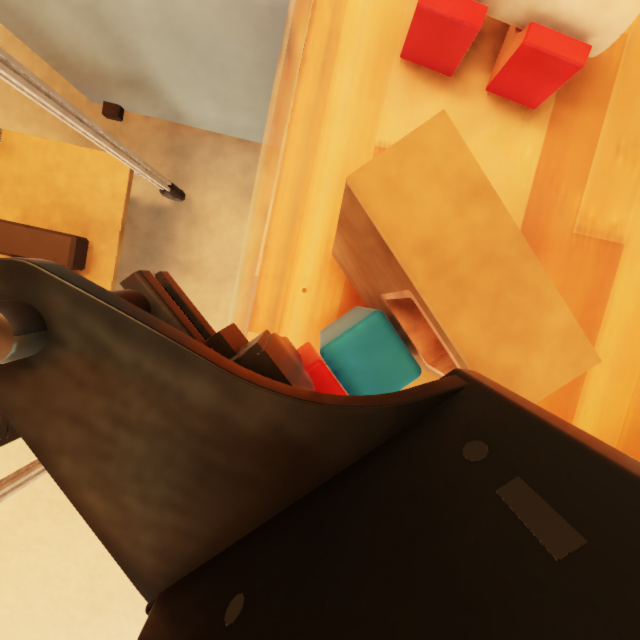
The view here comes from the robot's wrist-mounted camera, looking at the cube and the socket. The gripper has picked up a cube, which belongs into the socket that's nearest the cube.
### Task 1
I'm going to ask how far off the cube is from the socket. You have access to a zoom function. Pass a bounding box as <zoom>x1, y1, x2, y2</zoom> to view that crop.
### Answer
<zoom>270, 220, 560, 510</zoom>
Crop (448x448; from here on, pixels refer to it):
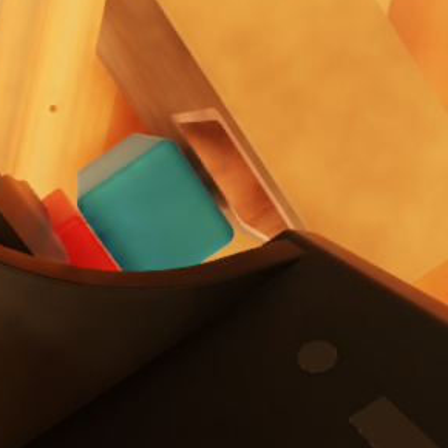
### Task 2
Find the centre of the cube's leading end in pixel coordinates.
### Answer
(106, 250)
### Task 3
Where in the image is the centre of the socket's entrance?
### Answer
(232, 180)
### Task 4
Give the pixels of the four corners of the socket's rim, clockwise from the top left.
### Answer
(176, 122), (218, 119), (313, 263), (242, 222)
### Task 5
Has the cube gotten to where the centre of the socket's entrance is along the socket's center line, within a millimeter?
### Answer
no
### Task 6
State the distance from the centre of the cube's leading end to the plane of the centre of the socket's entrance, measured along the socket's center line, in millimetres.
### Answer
30 mm
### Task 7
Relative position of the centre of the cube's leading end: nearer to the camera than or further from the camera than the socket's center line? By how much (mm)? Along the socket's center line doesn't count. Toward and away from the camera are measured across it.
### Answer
0 mm
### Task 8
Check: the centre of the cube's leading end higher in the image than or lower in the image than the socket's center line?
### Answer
higher
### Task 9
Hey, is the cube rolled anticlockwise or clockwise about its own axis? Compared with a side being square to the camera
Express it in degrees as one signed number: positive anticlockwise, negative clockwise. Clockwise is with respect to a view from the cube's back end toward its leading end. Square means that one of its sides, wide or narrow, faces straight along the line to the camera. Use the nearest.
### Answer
-22
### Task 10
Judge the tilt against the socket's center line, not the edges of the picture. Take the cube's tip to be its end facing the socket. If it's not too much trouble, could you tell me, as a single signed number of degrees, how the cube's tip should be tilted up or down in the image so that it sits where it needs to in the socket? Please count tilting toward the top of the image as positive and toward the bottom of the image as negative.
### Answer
-4°
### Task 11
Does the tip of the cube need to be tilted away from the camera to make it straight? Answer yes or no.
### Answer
no
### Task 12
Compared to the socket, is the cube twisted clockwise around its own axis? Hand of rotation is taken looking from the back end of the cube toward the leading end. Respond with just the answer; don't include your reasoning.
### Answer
yes
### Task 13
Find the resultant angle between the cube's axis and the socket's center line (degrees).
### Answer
6 degrees
